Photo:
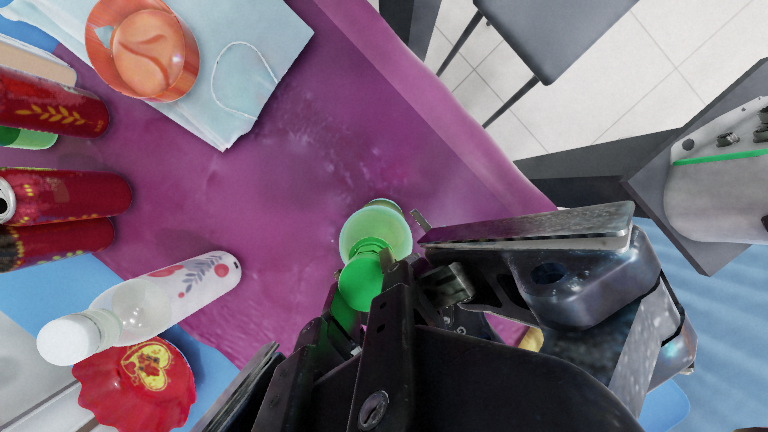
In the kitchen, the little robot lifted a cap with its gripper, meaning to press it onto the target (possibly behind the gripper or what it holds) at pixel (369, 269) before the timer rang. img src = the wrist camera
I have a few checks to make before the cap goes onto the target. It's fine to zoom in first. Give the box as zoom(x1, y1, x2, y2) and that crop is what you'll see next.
zoom(300, 220, 400, 320)
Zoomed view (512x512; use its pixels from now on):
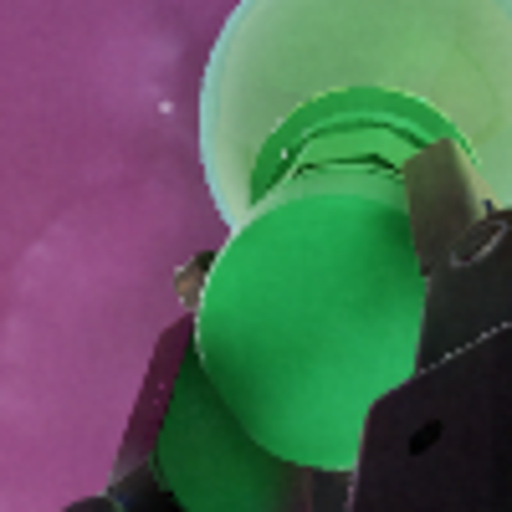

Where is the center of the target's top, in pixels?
(355, 250)

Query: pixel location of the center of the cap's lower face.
(349, 289)

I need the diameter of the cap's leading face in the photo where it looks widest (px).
255 px

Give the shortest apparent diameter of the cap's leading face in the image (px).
250 px

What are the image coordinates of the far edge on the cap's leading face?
(320, 410)

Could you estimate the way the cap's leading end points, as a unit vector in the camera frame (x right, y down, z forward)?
[0.03, -0.05, 1.00]

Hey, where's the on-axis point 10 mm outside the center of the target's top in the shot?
(347, 283)

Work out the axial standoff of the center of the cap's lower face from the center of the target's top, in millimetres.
5.2 mm

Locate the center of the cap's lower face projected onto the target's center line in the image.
(350, 267)

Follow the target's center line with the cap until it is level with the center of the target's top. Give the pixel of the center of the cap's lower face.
(353, 272)

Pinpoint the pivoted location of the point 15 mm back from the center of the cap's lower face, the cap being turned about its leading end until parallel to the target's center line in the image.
(336, 346)

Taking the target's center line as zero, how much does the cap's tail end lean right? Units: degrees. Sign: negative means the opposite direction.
-1

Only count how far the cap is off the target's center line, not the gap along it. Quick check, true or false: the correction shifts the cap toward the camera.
True

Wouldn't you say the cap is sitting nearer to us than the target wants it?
No

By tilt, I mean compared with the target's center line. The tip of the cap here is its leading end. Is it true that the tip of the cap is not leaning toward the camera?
Yes
